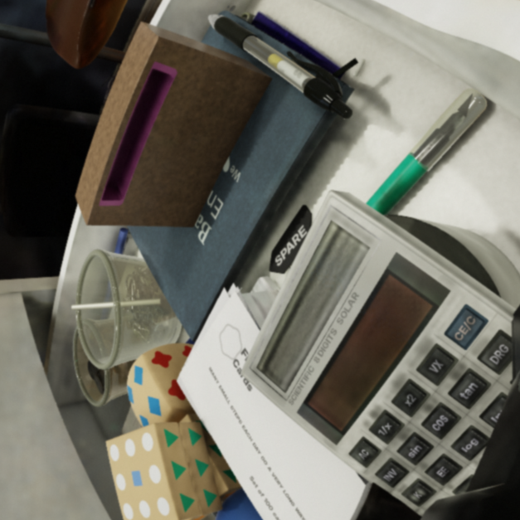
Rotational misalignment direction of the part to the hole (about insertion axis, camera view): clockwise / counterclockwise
counterclockwise
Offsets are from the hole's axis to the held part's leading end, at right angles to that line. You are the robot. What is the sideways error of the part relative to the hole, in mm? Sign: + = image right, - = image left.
+12.6 mm
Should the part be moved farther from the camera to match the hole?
Yes
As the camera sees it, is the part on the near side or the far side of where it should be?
the near side
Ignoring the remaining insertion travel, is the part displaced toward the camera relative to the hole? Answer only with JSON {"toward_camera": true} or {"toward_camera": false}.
{"toward_camera": true}
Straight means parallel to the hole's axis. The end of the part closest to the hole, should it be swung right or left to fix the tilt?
It should be swung right.
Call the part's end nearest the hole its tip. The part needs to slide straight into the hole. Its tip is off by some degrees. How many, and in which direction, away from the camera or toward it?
5 degrees, toward the camera.
